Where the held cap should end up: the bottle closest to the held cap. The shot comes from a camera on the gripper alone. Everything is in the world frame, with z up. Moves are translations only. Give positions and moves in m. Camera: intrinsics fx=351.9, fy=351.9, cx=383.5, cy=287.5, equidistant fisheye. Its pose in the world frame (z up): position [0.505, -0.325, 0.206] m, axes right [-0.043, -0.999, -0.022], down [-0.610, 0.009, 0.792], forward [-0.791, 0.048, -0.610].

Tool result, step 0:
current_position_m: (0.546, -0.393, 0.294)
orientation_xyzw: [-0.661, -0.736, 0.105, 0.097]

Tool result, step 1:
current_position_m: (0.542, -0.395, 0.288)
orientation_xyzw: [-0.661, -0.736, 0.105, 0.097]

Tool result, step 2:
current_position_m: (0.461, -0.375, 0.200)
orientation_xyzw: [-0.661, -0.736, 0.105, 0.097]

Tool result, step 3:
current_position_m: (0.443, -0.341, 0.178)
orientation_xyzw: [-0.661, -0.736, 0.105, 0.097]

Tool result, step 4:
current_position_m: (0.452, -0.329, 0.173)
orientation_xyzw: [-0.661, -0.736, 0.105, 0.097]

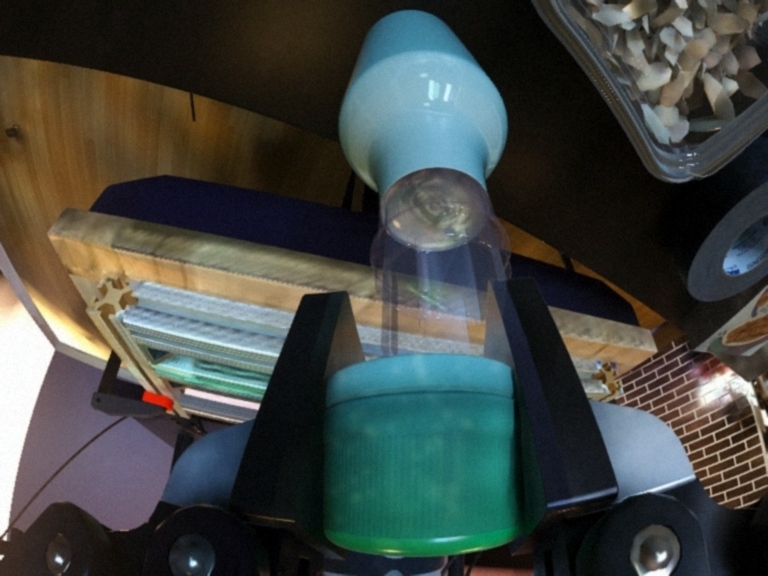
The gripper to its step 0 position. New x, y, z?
(0.546, -0.393, 0.294)
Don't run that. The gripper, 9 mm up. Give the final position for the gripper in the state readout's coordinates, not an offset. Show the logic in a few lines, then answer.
Now at (0.452, -0.329, 0.173)
Move by (0.000, 0.000, 0.009)
x: 0.452 + 0.000 = 0.452
y: -0.329 + 0.000 = -0.329
z: 0.173 + 0.009 = 0.182
Answer: (0.452, -0.329, 0.182)
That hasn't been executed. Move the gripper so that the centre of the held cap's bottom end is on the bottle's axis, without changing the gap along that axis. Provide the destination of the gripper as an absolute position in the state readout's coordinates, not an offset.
(0.451, -0.333, 0.173)
